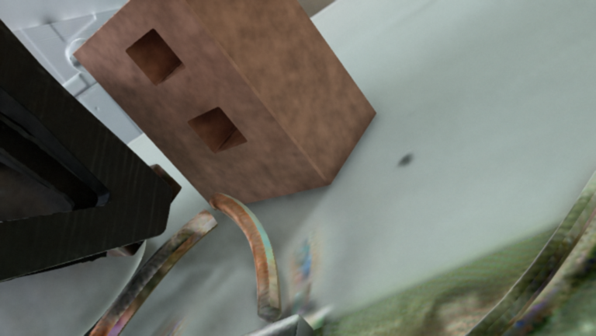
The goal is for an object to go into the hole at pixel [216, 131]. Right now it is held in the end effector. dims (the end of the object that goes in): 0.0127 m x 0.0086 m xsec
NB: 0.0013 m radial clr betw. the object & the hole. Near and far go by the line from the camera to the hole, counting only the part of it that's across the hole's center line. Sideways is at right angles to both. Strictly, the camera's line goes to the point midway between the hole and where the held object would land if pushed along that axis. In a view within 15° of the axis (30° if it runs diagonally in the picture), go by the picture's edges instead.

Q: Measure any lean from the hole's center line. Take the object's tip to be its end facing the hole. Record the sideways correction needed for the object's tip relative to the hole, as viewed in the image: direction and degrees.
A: Right, 4°
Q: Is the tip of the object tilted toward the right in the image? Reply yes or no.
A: no
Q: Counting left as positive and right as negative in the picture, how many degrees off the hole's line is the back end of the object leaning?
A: -4°
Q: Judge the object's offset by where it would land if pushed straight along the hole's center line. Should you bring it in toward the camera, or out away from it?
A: In toward the camera
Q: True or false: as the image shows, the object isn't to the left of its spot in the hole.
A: False
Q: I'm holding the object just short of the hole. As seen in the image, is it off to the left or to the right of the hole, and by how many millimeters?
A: To the left, 2.8 mm
